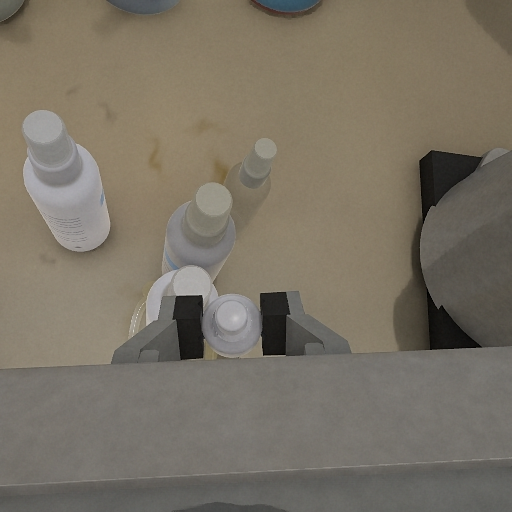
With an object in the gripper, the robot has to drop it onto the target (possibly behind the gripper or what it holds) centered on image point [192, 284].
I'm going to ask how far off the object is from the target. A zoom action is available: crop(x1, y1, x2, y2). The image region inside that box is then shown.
crop(70, 200, 320, 450)
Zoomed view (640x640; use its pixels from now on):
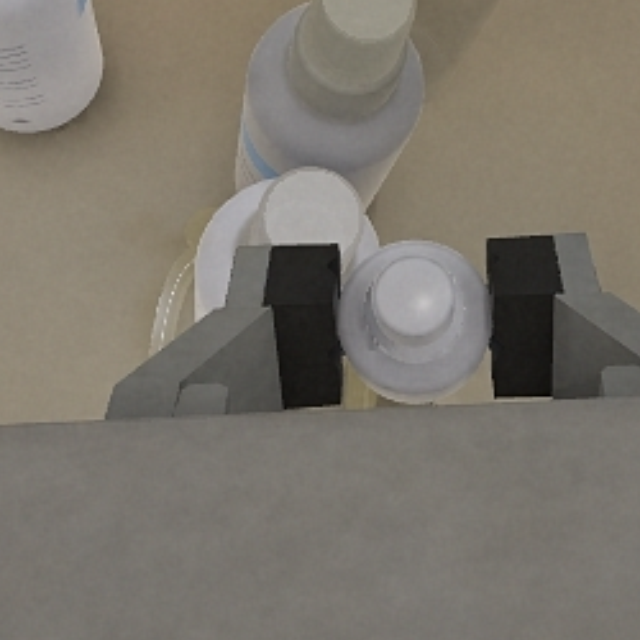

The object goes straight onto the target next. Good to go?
Not yet. Tilt the object's top 10° right, pivoting on its leading end. Move the object 15.1 mm left and 19.2 mm up in the image. Then slide it straight on.
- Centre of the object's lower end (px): [416, 329]
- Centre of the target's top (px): [312, 216]
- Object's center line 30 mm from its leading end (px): [414, 299]
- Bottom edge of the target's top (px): [310, 267]
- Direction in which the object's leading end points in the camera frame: [-0.04, 0.27, 0.96]

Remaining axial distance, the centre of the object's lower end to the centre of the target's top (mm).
Unclear from nearly end-on: roughly 0 to 16 mm. A look from the side would settle it.
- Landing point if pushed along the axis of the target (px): [403, 339]
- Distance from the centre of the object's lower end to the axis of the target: 24.4 mm
